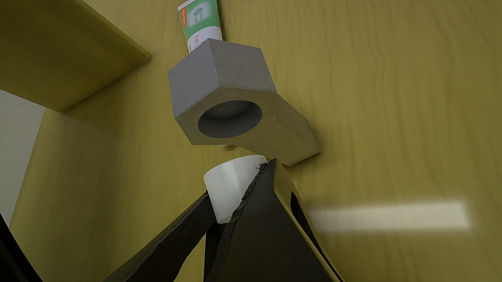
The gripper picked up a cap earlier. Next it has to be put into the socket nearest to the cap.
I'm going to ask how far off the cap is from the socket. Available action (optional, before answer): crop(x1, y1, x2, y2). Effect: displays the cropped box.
crop(150, 60, 310, 220)
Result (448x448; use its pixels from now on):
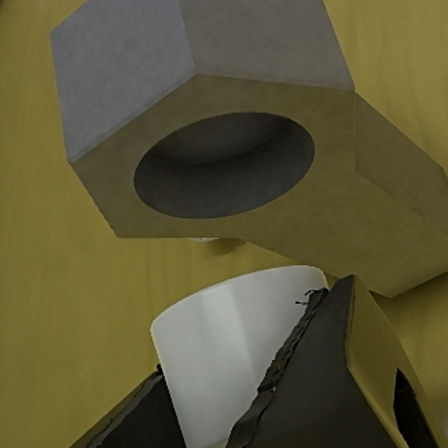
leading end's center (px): [238, 302]
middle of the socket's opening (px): [226, 170]
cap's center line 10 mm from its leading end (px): [260, 370]
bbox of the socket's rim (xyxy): [133, 111, 314, 219]
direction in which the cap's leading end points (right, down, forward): [-0.32, -0.89, 0.33]
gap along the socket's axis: 0.0183 m
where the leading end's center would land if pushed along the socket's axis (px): [212, 193]
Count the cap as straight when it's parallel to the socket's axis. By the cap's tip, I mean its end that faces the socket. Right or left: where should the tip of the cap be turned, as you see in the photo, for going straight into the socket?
right
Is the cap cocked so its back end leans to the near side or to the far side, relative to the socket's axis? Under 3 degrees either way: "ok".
far side
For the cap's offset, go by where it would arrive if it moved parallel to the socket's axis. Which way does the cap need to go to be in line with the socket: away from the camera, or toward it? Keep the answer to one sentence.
It needs to go toward the camera.
